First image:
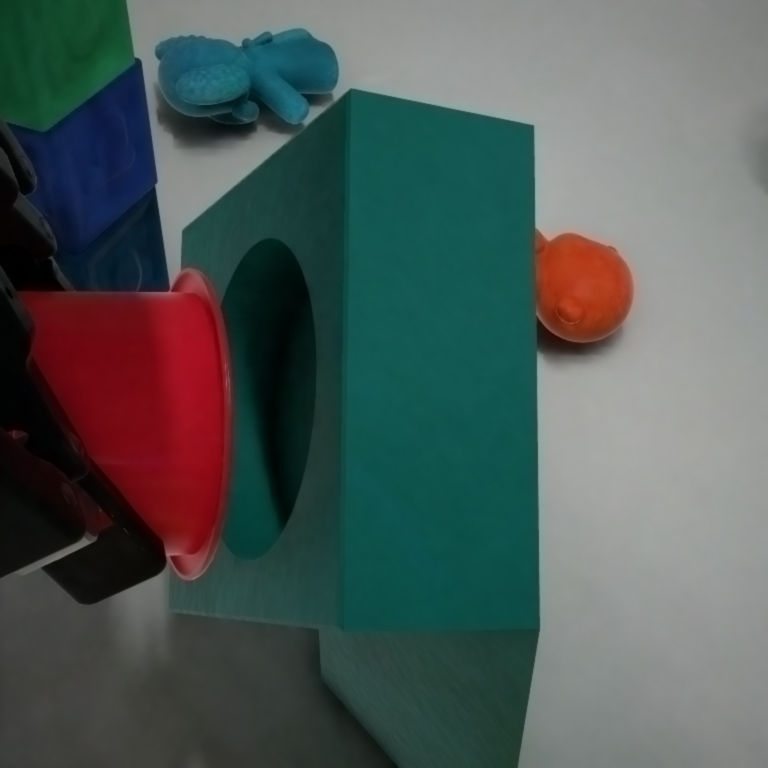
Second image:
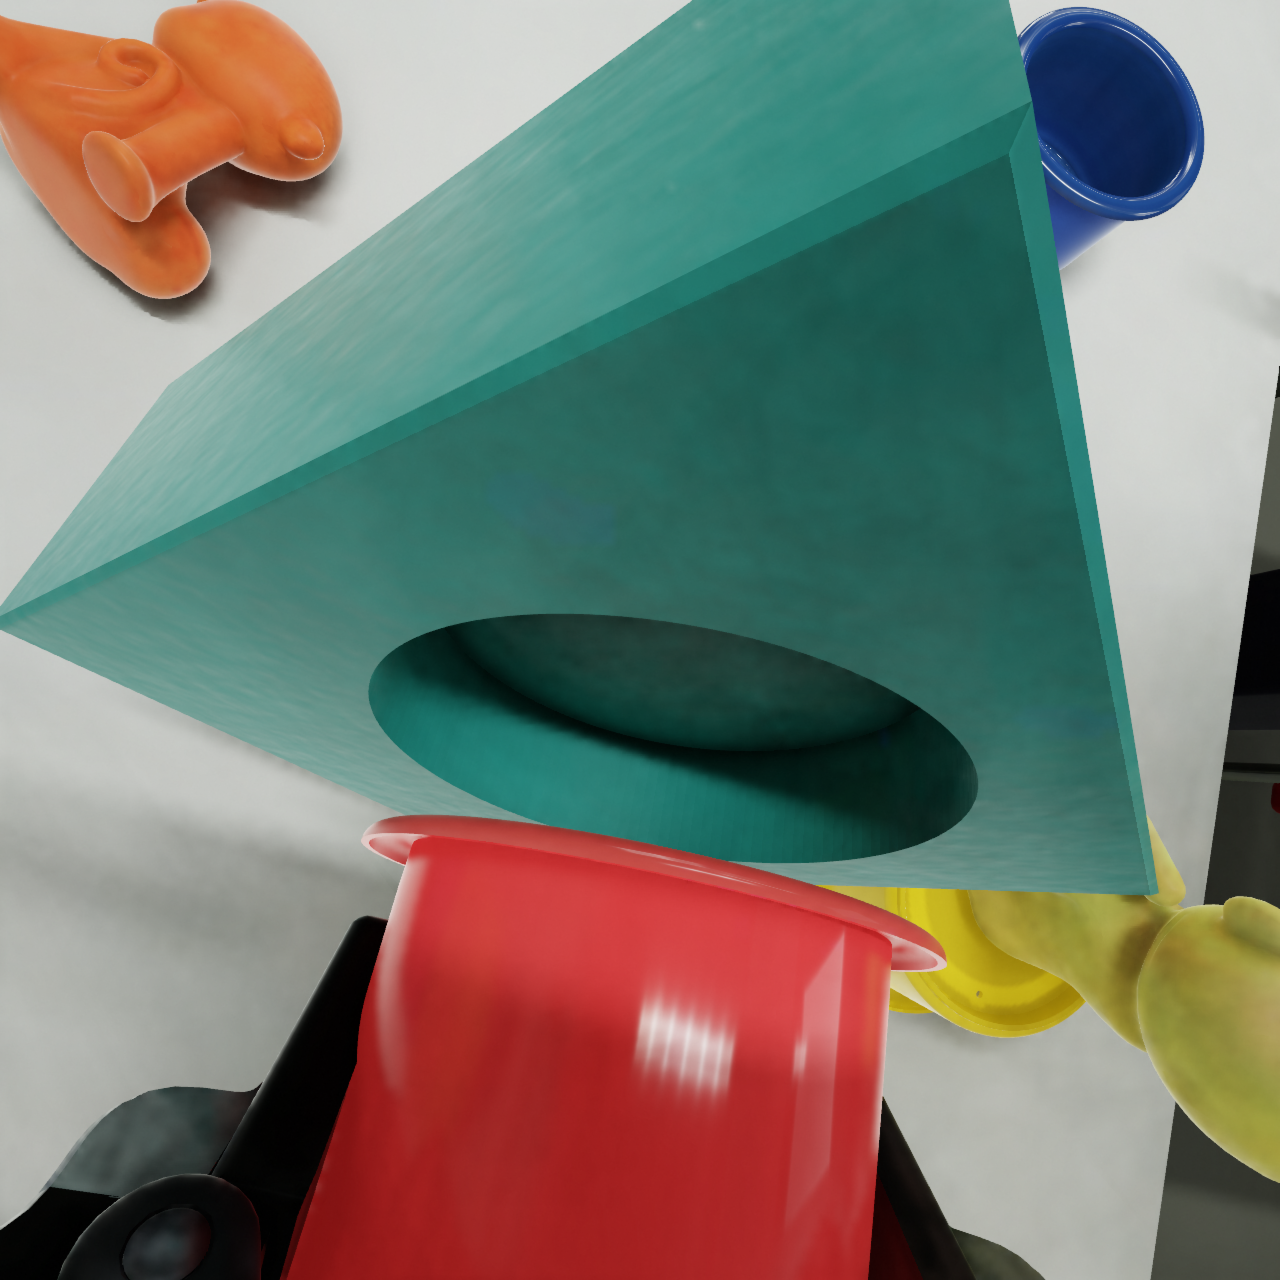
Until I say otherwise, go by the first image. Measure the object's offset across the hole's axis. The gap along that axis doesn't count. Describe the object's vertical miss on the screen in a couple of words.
Too far down
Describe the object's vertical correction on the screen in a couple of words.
Move it up
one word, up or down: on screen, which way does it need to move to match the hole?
up
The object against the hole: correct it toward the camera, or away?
toward the camera
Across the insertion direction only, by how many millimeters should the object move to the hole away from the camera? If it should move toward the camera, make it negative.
-2.3 mm
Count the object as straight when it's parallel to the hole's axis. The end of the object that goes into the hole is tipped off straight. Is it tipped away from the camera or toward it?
toward
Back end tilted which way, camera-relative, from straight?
Away from the camera.
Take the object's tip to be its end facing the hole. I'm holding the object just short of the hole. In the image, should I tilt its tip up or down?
Down
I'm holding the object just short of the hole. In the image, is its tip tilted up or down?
Up
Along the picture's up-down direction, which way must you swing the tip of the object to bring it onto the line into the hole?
Downward
